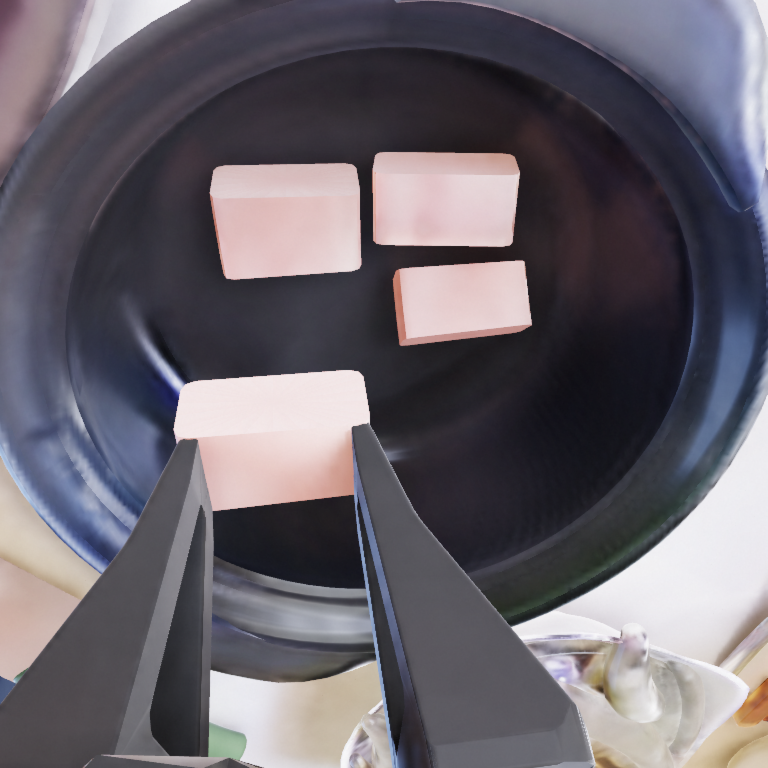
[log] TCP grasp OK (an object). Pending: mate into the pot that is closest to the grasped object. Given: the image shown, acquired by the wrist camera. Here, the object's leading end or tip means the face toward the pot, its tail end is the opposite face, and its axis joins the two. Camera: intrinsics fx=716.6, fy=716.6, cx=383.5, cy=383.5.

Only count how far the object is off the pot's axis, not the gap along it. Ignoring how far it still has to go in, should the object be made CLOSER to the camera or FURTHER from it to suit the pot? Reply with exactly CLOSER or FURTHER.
FURTHER
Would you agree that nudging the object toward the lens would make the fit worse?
Yes
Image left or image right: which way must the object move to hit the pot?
Image right
